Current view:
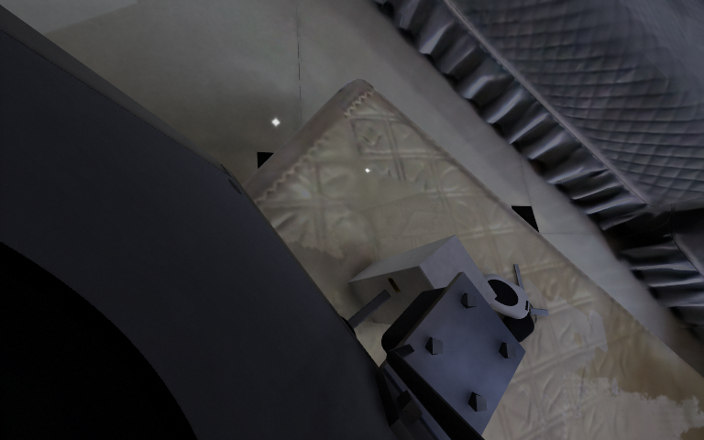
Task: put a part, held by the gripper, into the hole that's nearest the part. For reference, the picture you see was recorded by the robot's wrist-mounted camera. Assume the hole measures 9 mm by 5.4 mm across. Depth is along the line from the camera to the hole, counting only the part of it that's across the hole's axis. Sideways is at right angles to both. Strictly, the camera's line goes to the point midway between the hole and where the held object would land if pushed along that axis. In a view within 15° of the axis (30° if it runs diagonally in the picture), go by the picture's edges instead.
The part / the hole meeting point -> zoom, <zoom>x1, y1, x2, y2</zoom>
<zoom>320, 240, 420, 340</zoom>
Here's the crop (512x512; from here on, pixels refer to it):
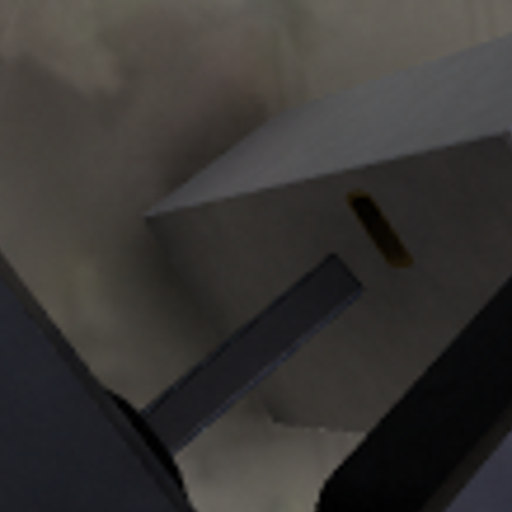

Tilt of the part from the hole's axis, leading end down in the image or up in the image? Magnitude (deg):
0°

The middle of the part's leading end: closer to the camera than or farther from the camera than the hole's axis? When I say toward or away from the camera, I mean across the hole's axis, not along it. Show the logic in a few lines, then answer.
Leading end at [349, 271], hole at [378, 229]
Gap along the axis ≈ 5.0 mm
Pushed straight in, it lands at [377, 247]
Its miss has a component of 12.3 px farther from the camera
Scale that way ≈ 3.6 px/mm
Offset = 12.3 / 3.6 = 3.4 mm
So: farther

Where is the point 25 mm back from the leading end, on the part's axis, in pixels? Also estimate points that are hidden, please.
[189, 406]

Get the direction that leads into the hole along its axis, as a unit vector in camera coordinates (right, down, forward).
[0.76, -0.47, 0.45]

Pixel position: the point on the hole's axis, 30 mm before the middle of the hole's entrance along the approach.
[191, 386]

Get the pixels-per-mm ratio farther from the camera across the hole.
3.7

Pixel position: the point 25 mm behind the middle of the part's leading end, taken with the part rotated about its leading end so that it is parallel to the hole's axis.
[193, 403]
